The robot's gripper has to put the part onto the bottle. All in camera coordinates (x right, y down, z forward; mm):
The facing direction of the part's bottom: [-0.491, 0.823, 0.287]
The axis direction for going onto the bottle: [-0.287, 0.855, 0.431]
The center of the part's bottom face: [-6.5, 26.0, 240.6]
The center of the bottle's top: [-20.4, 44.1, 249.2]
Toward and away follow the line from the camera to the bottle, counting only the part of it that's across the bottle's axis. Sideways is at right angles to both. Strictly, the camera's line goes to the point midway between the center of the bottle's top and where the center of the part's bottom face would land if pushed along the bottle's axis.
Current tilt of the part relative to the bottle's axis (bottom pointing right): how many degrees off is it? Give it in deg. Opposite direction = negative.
-12
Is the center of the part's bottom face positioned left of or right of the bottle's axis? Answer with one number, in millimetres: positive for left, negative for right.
-7
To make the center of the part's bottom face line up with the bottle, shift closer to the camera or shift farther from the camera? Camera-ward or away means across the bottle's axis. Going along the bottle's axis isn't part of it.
Closer
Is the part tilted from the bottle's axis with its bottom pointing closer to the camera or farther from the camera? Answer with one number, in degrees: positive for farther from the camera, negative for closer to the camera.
-8
